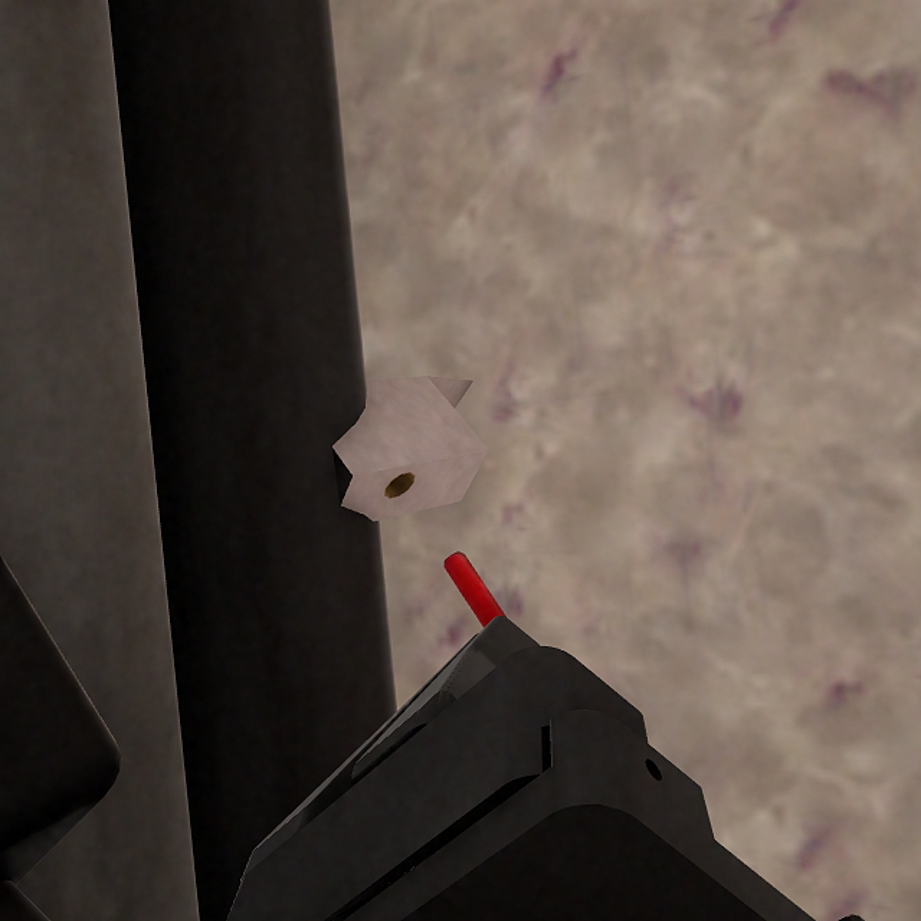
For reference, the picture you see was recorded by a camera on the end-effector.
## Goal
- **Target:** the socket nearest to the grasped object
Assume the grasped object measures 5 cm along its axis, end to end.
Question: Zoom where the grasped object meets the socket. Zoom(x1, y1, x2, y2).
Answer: zoom(350, 420, 550, 620)
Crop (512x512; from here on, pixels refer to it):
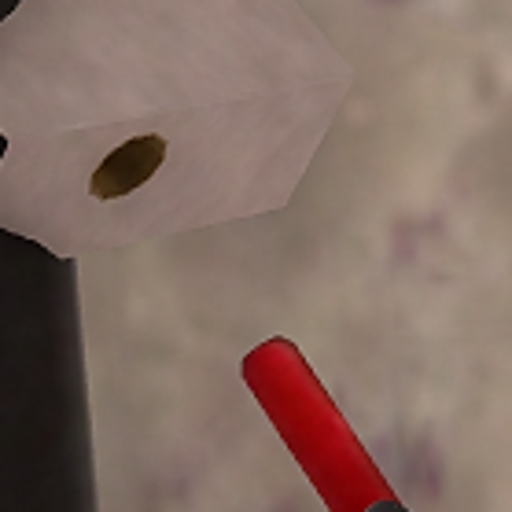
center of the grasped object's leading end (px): (258, 345)
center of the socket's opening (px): (128, 167)
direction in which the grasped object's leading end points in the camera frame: [-0.55, -0.79, 0.29]
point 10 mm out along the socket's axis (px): (179, 235)
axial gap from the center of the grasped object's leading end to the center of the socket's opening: 24 mm
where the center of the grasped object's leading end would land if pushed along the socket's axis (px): (135, 179)
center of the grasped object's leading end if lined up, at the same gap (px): (252, 334)
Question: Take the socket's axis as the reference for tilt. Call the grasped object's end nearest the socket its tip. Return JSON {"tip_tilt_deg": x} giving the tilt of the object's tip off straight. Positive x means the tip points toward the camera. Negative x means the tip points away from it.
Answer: {"tip_tilt_deg": 13}
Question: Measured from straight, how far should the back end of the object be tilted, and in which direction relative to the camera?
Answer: 13°, toward the camera
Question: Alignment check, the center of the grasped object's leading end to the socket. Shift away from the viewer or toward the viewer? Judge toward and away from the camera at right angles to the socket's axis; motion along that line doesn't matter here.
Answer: toward
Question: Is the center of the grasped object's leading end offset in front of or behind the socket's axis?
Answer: behind
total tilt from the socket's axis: 13 deg
